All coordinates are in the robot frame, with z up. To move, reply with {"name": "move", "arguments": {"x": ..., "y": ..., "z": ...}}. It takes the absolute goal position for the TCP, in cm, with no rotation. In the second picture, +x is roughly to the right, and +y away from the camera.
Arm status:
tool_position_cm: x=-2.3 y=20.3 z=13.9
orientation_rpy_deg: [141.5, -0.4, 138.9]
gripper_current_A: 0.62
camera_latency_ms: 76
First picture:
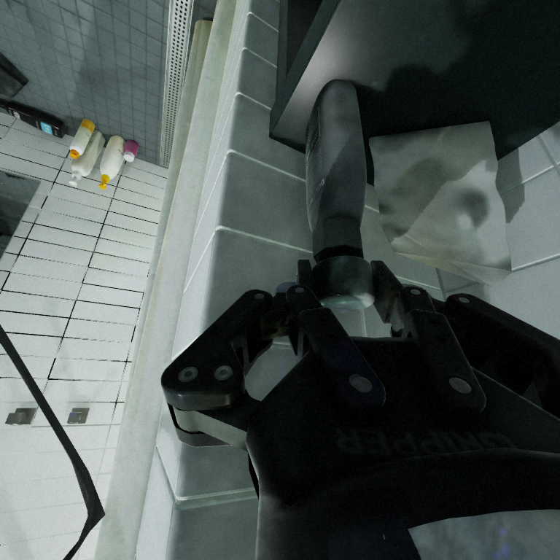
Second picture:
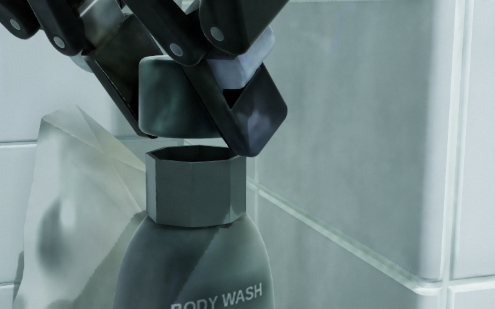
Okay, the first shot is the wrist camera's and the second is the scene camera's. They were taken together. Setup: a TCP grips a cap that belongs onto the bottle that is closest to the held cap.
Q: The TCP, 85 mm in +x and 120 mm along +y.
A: {"name": "move", "arguments": {"x": 6.2, "y": 32.3, "z": 13.9}}
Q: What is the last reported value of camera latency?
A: 76 ms
